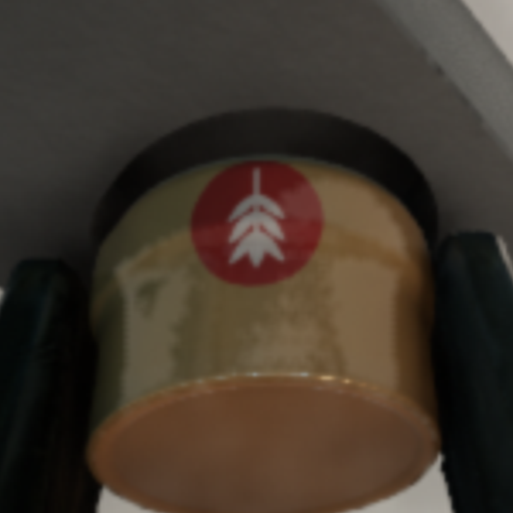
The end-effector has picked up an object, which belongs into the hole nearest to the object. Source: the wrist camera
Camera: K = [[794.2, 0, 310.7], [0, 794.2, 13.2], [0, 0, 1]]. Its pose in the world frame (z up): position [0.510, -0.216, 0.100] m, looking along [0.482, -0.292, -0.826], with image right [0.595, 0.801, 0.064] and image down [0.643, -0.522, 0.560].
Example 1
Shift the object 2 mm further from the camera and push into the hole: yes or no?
No. Tilt the object's back end 5 degrees nearer to the camera, pivoting on its leading end. Then make that move, and guide it straight in.
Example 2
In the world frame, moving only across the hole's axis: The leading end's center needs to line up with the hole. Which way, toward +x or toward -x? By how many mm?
2 mm +x
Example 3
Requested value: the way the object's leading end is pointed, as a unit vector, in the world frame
[-0.06, 0.07, -1.00]
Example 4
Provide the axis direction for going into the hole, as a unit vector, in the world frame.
[0.00, 0.00, -1.00]
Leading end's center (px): (265, 258)
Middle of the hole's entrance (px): (268, 240)
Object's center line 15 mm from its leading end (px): (265, 392)
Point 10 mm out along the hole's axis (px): (269, 315)
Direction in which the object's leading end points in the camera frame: [-0.05, -0.63, 0.77]
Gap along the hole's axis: 4 mm
